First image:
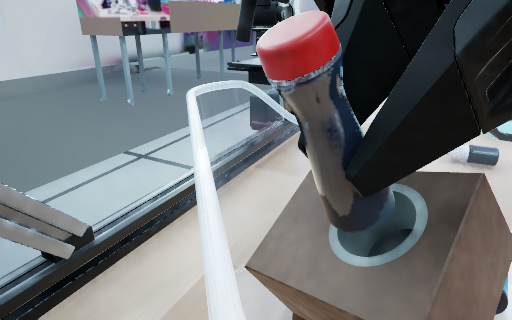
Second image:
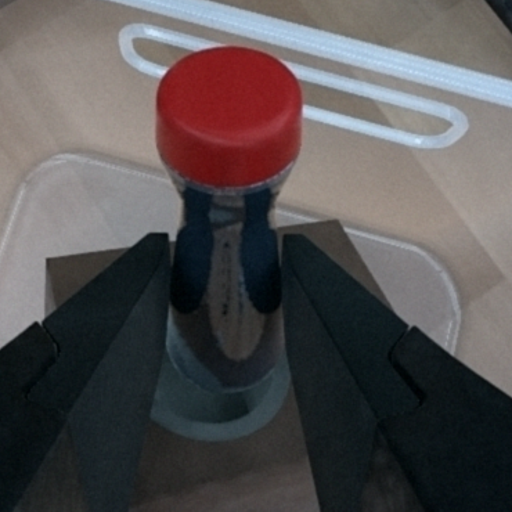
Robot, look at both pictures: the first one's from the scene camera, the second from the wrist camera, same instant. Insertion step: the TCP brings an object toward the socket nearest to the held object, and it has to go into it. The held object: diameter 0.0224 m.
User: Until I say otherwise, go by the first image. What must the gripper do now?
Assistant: Swing the object's back end 10 deg left and 8 deg away from the camera, pivoting on its leading end. Shift the object 2.2 mm toward the camera. Then slide it straight in.
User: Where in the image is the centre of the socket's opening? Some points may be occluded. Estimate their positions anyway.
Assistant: x=374, y=221
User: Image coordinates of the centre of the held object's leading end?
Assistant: x=359, y=206
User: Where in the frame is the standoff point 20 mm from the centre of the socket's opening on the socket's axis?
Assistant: x=345, y=181
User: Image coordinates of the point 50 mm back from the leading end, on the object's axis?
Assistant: x=308, y=77
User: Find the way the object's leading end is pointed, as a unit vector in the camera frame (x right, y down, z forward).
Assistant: [0.42, 0.71, 0.56]
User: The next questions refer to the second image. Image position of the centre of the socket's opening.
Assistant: x=206, y=358
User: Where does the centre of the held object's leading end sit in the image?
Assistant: x=224, y=338
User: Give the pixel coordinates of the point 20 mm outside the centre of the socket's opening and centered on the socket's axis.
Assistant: x=225, y=295
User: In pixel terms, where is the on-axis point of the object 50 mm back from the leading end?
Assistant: x=227, y=160
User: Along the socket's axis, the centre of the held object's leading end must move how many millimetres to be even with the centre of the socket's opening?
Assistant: 7.0 mm
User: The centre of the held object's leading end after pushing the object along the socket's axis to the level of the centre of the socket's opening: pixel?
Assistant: x=218, y=358
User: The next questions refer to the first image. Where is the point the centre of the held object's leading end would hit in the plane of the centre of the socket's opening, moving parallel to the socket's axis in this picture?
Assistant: x=368, y=219
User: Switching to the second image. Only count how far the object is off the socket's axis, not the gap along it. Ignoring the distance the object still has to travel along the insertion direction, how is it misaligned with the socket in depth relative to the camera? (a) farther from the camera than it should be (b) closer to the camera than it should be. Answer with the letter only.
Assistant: a
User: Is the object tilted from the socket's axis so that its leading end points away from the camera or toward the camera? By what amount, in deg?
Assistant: Away, 9 deg
